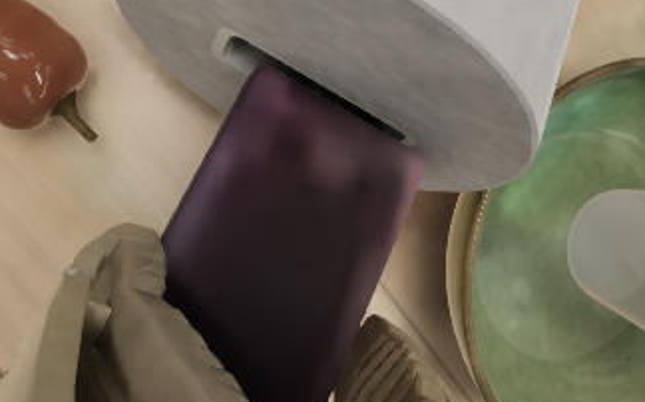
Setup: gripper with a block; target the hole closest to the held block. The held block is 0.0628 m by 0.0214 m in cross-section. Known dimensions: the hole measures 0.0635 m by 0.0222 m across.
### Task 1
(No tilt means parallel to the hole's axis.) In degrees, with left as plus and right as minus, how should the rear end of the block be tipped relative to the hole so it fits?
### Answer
-2°

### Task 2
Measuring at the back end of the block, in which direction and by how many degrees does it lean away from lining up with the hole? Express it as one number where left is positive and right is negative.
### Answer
+2°

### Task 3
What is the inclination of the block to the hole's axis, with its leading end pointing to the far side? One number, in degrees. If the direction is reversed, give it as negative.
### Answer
-6

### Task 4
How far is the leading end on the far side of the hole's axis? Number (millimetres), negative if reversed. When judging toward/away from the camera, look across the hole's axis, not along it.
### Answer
0

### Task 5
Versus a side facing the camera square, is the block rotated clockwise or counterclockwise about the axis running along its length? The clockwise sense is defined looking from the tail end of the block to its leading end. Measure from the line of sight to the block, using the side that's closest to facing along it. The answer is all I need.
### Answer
clockwise
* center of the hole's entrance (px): (313, 96)
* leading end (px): (340, 115)
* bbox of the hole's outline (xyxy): [218, 32, 410, 148]
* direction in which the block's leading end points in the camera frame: [0.42, -0.87, 0.24]
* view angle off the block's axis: 74 deg
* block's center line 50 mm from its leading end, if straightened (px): (275, 262)
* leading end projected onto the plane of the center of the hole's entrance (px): (342, 110)
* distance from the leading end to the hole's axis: 11 mm
